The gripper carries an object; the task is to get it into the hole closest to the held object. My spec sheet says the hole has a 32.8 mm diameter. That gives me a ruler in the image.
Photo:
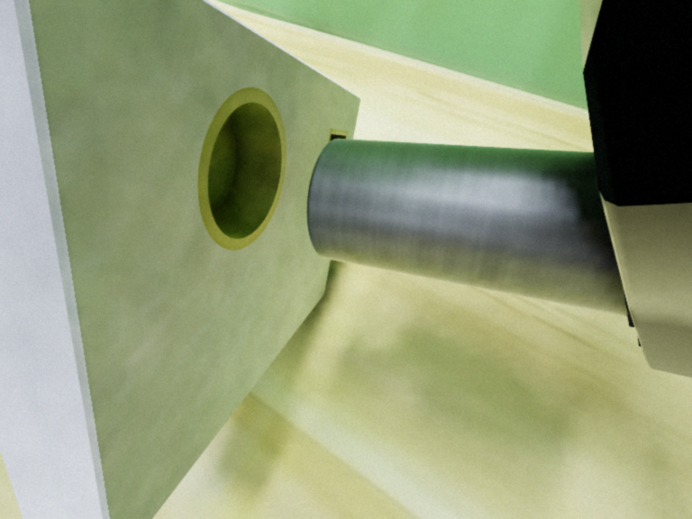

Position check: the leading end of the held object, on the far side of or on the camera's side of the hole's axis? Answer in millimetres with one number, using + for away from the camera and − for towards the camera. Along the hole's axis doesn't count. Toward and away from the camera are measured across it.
12
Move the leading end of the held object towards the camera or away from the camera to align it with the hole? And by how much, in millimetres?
Towards, 12 mm
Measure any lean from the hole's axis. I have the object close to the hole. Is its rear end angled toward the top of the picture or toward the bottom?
Top
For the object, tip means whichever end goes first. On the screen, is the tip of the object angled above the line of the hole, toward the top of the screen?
No
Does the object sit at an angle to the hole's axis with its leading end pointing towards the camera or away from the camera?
Away
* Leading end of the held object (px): (333, 200)
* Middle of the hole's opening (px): (251, 174)
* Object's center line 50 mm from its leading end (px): (539, 226)
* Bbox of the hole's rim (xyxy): [207, 102, 281, 238]
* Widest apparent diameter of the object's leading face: 120 px
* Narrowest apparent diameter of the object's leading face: 47 px
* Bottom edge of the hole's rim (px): (239, 238)
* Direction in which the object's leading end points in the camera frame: [-0.93, -0.18, 0.33]
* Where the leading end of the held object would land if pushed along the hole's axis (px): (271, 184)
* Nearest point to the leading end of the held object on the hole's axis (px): (322, 192)
